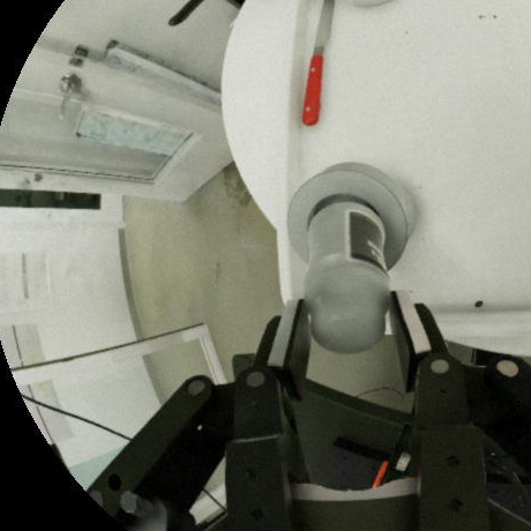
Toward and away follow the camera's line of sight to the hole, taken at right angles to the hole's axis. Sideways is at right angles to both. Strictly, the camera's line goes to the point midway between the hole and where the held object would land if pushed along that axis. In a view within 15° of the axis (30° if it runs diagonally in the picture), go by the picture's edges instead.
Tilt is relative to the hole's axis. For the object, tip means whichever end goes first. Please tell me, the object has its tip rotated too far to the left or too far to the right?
Too far to the left.
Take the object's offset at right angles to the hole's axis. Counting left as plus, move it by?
2 mm
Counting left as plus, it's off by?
-2 mm
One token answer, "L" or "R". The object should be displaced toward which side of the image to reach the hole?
L
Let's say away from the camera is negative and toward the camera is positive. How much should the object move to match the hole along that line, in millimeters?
-3 mm
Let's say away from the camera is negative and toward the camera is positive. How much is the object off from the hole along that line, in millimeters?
+3 mm
